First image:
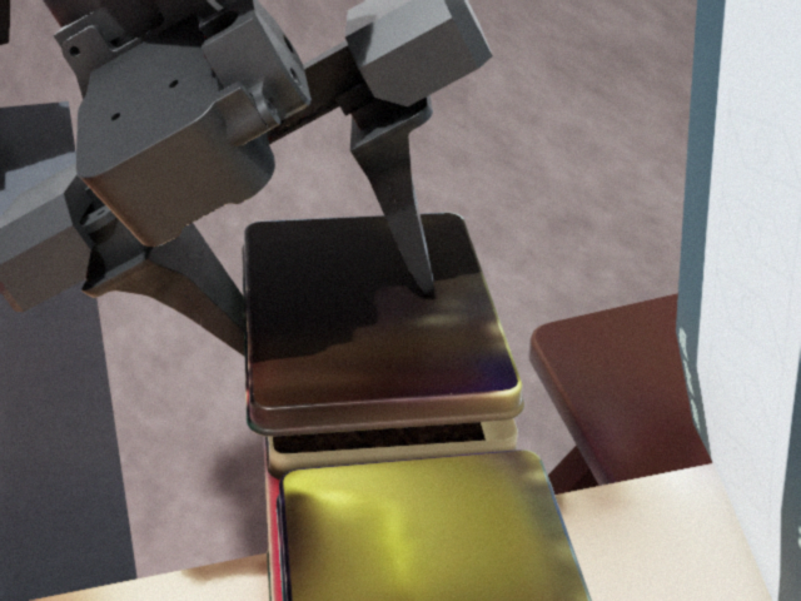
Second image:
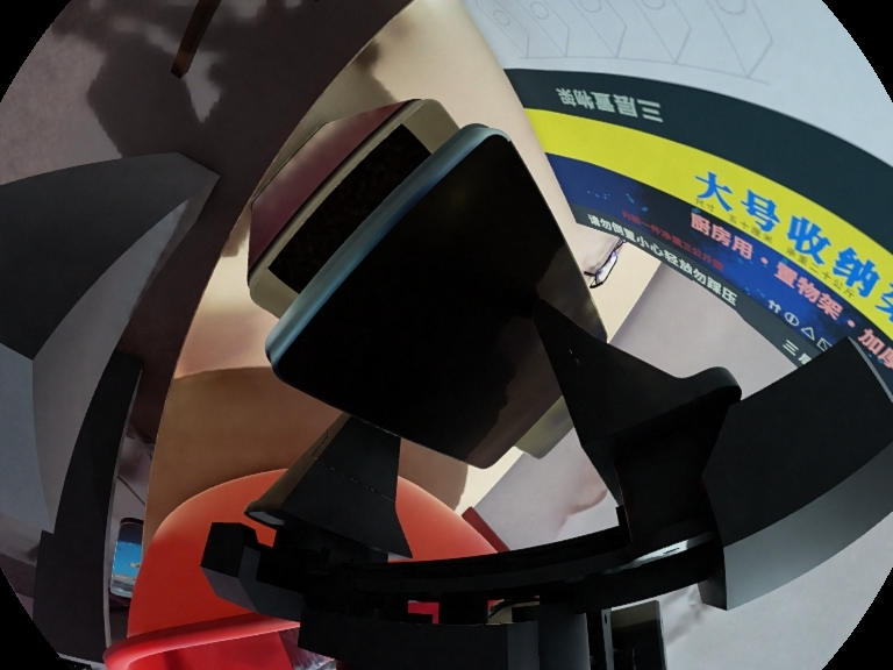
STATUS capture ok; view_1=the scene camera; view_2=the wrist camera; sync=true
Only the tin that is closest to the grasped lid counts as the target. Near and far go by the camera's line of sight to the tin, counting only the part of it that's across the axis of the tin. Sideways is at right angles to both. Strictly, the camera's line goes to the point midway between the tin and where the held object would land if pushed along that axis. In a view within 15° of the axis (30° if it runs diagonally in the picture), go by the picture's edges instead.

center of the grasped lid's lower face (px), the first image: (369, 321)
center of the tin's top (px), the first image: (376, 345)
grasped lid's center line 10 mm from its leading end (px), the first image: (370, 299)
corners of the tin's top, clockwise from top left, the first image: (256, 267), (461, 257), (522, 440), (268, 457)
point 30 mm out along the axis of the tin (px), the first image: (378, 282)
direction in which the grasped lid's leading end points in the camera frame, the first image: [-0.02, 0.83, 0.56]
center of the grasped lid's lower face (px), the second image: (478, 337)
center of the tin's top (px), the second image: (444, 292)
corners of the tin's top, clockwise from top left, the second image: (432, 89), (566, 294), (451, 420), (240, 295)
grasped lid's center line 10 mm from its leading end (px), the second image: (493, 351)
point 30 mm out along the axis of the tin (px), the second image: (488, 327)
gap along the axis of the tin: 19.7 mm
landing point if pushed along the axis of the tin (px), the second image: (452, 314)
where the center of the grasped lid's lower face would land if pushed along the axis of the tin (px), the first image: (369, 363)

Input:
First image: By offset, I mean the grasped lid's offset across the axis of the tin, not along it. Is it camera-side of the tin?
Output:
Yes.

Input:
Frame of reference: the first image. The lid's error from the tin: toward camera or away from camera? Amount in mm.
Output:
Toward camera, 11.6 mm.

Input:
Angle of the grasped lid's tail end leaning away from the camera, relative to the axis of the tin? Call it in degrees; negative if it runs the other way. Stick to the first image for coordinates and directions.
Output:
0.7

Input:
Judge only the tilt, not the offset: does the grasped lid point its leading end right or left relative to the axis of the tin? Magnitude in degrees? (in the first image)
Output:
right, 0.8 degrees

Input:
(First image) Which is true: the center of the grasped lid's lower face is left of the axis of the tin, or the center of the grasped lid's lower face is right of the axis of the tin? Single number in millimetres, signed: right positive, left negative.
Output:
-2.9

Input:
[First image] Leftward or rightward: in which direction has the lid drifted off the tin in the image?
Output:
Leftward
